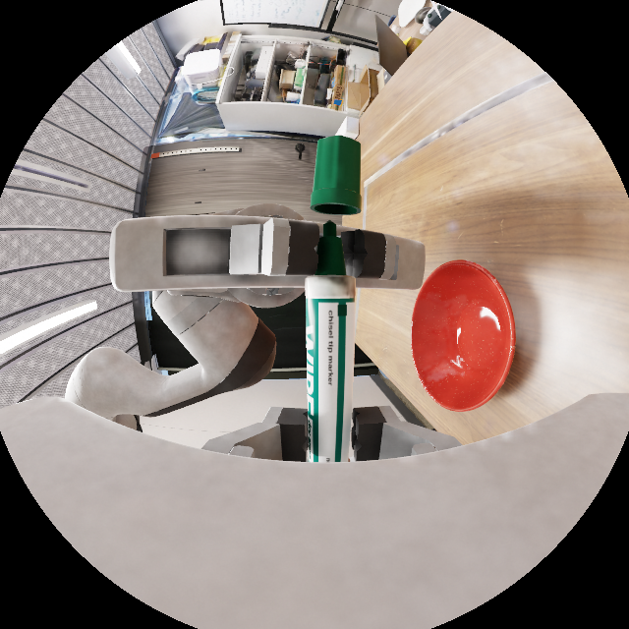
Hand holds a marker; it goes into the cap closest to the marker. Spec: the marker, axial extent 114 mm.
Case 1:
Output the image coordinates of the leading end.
(329, 219)
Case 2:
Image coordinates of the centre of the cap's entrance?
(335, 209)
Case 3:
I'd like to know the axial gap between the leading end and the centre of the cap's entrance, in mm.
3.8
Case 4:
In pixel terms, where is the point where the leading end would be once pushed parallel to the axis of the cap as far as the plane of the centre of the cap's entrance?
(330, 209)
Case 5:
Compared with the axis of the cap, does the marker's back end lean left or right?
Right
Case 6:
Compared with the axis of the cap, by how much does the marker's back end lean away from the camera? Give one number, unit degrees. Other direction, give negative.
-6.8
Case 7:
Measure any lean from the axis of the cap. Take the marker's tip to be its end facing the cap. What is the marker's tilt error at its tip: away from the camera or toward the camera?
The tip is off by 6.8° away from the camera.
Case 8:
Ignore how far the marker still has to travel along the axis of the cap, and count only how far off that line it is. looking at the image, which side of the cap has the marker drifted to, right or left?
left
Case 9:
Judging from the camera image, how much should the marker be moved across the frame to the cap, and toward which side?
1.9 mm toward the right
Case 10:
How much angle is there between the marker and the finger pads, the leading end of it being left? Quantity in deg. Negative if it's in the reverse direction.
0.0
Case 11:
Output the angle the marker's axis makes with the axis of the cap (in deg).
8.0
